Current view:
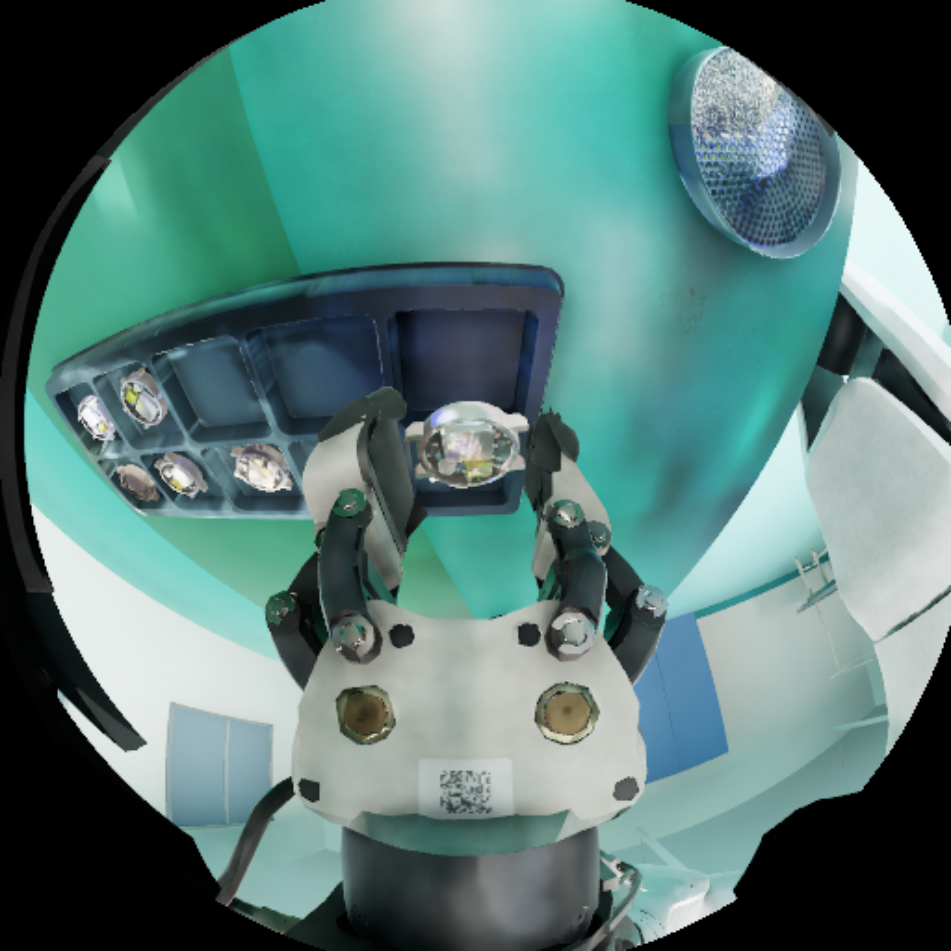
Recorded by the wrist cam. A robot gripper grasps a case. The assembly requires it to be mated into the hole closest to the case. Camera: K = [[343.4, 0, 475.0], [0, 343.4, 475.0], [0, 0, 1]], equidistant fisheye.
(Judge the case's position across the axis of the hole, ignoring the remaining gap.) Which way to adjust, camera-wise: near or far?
Near.
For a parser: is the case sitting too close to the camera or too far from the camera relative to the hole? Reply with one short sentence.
It is too far from the camera.
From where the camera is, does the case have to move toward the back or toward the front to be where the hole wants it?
front
